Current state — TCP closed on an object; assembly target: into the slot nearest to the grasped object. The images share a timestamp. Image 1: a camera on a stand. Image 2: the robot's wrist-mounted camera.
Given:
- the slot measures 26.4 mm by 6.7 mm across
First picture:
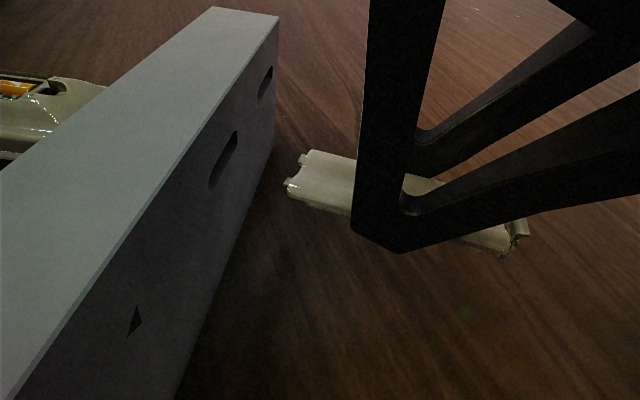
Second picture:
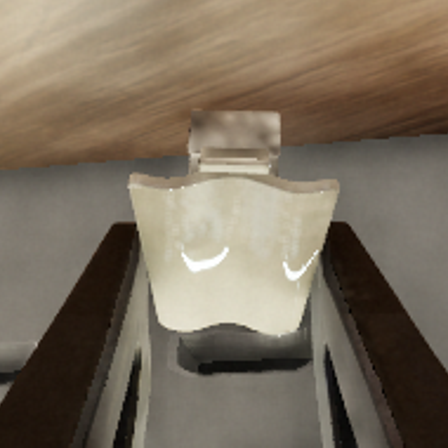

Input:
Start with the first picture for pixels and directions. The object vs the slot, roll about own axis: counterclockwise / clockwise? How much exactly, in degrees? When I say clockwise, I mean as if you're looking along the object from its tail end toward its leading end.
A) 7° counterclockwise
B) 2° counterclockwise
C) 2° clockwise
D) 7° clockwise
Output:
C

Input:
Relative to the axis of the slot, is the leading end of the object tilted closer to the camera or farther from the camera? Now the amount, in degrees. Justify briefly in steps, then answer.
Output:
If it were straight, the object would be seen about 85° from end-on
It's seen about 77° from end-on
Its tail end leans 85 - 77 = 8° closer to the camera, so its leading end points farther from the camera
Final answer: 8° farther

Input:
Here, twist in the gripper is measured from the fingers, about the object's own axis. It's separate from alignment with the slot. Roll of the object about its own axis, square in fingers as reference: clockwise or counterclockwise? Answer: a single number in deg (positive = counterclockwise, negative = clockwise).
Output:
-2

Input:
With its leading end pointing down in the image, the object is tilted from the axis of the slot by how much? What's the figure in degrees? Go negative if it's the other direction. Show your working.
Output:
Leading end at [292, 169]
50 mm back along its center line: [476, 218]
If it were straight, that would be at [473, 199]
The difference has a component of 18.2 px down in the image
At about 3.77 px/mm, that's 18.2 / 3.77 = 4.8 mm
Its tail end leans asin(4.8 / 50) = 6° that way, so its leading end points up in the image
Final answer: -6

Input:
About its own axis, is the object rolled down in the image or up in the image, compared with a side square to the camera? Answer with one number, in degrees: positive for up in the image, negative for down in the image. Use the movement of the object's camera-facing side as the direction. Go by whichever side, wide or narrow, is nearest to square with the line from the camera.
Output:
-35
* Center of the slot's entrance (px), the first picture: [224, 159]
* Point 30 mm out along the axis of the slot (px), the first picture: [331, 176]
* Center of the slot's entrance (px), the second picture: [245, 351]
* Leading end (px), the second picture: [228, 323]
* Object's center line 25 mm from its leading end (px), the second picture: [230, 273]
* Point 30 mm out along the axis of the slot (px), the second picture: [219, 303]
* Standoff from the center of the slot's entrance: 19.1 mm
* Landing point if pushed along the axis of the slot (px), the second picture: [243, 352]
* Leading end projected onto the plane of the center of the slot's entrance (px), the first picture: [224, 158]

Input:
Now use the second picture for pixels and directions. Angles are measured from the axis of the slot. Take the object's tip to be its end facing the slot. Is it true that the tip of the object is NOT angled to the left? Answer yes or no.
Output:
no
